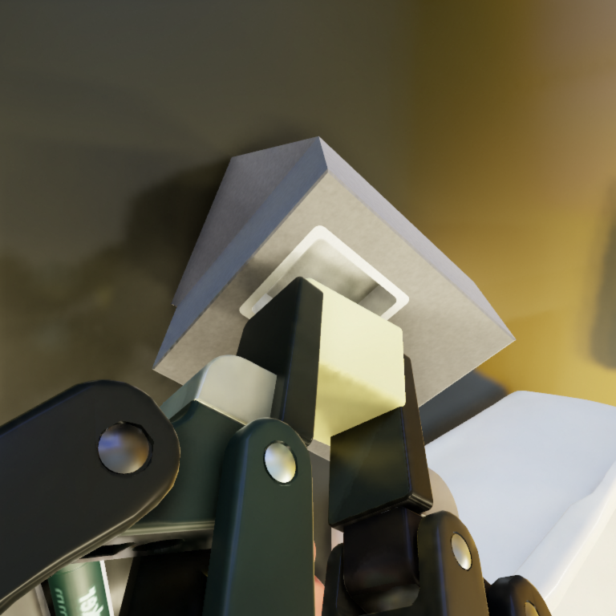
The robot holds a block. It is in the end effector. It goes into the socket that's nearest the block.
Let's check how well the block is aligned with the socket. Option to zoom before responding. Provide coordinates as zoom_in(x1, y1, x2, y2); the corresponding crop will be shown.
zoom_in(190, 150, 460, 420)
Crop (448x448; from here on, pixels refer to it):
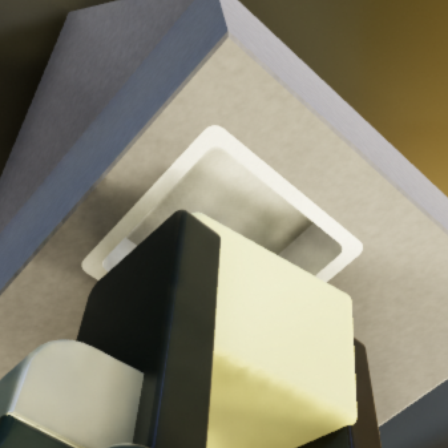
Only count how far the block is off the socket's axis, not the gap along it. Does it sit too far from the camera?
Yes.
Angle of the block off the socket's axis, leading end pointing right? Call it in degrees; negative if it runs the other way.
11
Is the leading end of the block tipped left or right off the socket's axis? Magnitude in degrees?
11 degrees right
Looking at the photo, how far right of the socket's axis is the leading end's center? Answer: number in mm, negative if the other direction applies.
0
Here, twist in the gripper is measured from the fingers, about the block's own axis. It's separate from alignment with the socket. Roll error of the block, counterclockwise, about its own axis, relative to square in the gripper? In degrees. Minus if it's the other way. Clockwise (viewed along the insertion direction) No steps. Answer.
9
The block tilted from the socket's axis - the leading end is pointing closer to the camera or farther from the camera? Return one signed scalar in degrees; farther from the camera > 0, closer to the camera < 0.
-9
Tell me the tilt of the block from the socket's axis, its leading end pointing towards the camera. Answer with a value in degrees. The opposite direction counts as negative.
9
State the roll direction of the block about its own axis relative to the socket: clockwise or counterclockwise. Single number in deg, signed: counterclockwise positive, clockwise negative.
9
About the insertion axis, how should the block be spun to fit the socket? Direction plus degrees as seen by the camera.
CW 9°
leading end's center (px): [225, 301]
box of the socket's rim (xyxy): [98, 142, 346, 350]
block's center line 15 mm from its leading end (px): [215, 382]
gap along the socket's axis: 8 mm
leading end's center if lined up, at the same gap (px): [226, 286]
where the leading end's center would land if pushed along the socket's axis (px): [221, 271]
